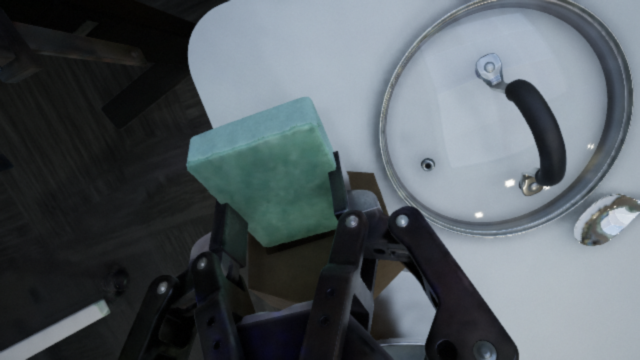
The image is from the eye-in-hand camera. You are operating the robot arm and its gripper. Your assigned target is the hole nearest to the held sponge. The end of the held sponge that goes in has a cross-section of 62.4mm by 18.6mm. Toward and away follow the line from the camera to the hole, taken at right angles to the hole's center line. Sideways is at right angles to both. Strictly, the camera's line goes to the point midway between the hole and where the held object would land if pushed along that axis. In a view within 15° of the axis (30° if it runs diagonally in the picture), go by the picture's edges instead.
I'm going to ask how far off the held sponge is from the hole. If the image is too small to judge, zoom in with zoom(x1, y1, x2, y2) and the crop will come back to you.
zoom(160, 30, 400, 270)
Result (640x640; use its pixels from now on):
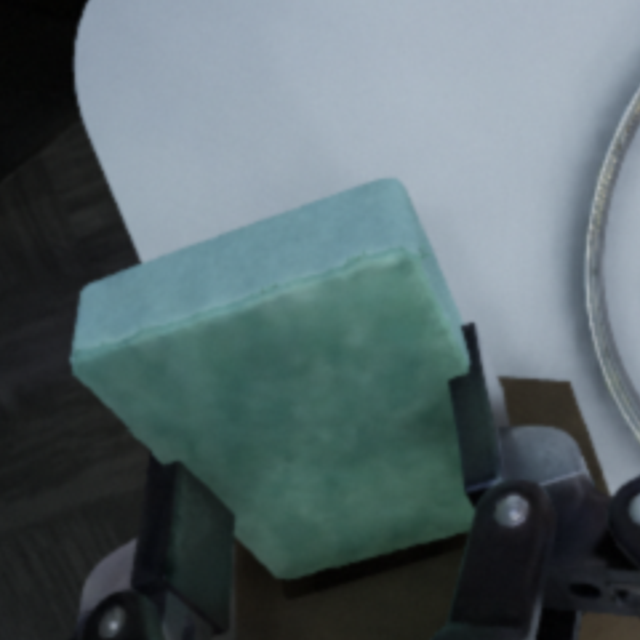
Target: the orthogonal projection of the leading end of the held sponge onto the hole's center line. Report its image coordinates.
(408, 524)
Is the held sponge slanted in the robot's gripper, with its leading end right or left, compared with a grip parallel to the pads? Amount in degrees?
Left, 0.2°
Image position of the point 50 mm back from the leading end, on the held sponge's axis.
(312, 388)
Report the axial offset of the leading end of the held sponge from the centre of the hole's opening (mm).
0.9 mm
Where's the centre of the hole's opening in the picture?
(409, 526)
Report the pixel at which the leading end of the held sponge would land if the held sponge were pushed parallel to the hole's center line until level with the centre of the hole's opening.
(404, 522)
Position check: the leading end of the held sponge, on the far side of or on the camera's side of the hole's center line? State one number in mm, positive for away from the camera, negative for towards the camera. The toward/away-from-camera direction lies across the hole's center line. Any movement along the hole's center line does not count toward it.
1.6
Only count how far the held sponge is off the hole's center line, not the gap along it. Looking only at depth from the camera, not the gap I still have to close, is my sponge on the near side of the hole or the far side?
It's on the far side.
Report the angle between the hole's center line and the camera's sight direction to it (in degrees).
37.7°
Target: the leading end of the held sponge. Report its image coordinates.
(403, 520)
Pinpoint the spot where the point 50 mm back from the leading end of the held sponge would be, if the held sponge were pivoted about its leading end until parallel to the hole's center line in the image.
(307, 385)
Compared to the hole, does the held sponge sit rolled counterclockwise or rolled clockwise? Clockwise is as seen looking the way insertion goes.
Clockwise
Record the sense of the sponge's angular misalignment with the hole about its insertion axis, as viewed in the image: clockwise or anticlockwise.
clockwise
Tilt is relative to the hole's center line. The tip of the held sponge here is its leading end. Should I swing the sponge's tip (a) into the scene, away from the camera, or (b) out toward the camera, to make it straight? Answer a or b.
b
